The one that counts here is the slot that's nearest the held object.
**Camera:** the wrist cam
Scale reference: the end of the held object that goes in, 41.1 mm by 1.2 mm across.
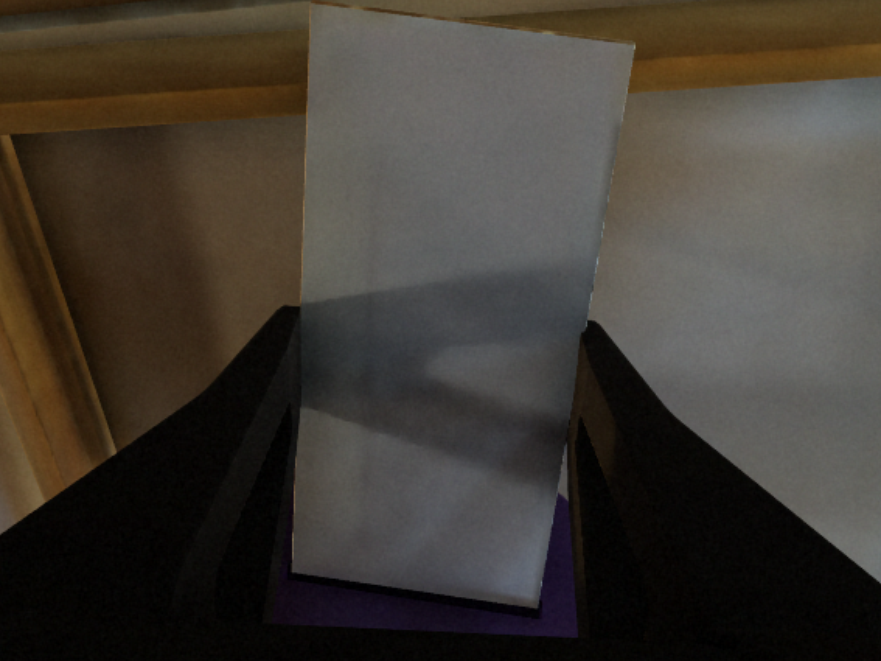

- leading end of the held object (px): (413,589)
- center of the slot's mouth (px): (412,589)
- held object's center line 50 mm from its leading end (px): (439,332)
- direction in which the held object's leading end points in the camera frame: [-0.08, 0.85, 0.51]
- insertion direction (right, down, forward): [-0.06, 0.77, 0.63]
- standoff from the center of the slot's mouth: 2.4 mm
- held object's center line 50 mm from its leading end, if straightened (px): (433,361)
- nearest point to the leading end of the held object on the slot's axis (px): (413,580)
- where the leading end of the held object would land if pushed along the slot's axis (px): (412,599)
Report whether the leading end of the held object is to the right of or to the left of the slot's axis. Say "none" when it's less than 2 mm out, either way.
none
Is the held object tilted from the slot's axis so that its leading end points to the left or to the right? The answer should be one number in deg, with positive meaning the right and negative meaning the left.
-1
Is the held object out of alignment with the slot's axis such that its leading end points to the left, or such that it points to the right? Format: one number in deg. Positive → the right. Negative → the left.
-1
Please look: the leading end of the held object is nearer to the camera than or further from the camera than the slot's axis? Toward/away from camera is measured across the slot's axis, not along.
nearer
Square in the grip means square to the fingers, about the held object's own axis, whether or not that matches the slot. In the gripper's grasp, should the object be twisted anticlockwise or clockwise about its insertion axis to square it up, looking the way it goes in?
Anticlockwise
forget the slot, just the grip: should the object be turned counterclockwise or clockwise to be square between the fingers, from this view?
counterclockwise
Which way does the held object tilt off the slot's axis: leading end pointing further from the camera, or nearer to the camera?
nearer
